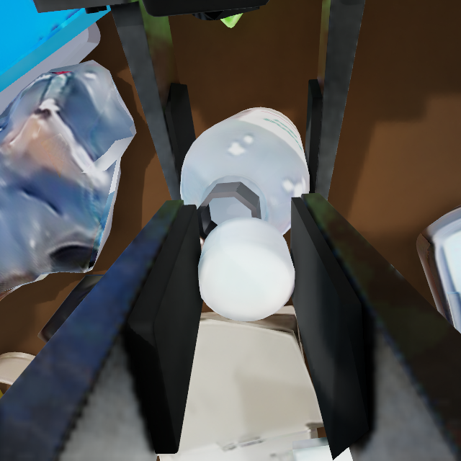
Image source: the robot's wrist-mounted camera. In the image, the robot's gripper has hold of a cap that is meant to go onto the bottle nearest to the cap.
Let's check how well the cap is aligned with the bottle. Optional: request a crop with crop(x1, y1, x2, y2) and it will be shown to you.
crop(140, 150, 310, 320)
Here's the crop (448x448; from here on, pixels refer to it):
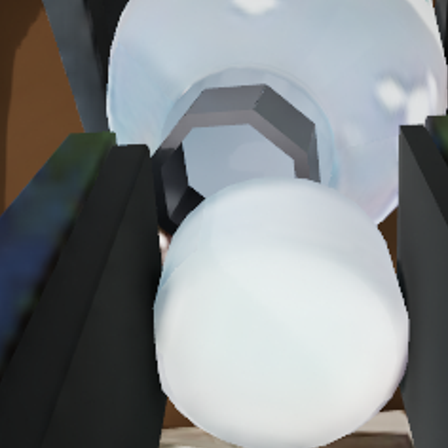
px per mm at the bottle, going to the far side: 9.2
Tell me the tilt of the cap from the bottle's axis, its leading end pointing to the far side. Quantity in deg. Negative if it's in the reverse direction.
3
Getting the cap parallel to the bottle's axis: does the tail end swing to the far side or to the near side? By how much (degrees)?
far side, 3°
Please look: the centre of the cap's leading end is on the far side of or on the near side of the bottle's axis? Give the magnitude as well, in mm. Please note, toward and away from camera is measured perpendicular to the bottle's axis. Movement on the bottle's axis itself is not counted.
far side, 5 mm
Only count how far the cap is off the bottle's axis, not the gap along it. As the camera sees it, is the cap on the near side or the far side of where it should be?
the far side
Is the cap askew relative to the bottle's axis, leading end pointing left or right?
left
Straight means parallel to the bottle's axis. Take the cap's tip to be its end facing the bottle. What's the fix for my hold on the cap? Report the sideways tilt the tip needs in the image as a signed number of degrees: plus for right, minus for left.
7°
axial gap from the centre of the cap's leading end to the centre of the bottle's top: 5 mm
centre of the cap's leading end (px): (277, 283)
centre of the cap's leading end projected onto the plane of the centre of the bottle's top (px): (283, 259)
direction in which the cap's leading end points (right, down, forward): [0.03, -0.39, 0.92]
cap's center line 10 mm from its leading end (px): (278, 338)
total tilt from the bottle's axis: 7°
